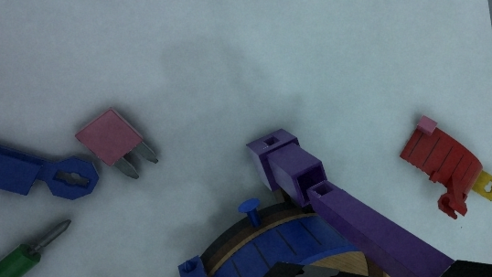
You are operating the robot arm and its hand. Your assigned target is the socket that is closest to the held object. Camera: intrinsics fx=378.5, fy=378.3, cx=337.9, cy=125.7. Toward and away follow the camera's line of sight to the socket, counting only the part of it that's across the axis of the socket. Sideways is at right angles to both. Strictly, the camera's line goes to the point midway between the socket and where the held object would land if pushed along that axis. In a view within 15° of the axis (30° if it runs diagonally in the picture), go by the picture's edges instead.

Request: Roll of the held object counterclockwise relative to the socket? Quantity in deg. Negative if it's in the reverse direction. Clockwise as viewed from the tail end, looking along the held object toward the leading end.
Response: 0
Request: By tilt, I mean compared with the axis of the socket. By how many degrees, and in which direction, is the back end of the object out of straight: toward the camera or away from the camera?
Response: 6°, toward the camera
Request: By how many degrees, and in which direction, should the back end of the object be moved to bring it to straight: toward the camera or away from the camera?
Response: 6°, away from the camera
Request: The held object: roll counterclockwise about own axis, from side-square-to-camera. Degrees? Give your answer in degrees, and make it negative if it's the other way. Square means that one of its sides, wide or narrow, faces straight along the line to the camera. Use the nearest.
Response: -30
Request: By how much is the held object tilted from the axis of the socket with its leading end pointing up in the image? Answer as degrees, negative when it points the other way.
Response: -1
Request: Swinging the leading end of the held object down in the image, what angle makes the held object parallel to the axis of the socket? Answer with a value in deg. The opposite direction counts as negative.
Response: -1
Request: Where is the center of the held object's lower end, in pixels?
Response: (316, 192)
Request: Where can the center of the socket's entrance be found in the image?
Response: (312, 184)
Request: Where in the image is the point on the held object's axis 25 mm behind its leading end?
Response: (331, 203)
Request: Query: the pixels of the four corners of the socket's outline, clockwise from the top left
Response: (295, 177), (319, 165), (327, 190), (304, 203)
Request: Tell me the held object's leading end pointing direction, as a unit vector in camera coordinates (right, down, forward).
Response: [-0.44, -0.13, 0.89]
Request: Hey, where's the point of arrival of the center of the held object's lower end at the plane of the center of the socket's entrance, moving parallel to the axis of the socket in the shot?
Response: (310, 186)
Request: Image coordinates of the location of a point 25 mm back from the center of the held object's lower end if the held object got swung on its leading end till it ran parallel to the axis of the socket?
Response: (333, 206)
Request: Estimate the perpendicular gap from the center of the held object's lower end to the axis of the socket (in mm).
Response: 2.4
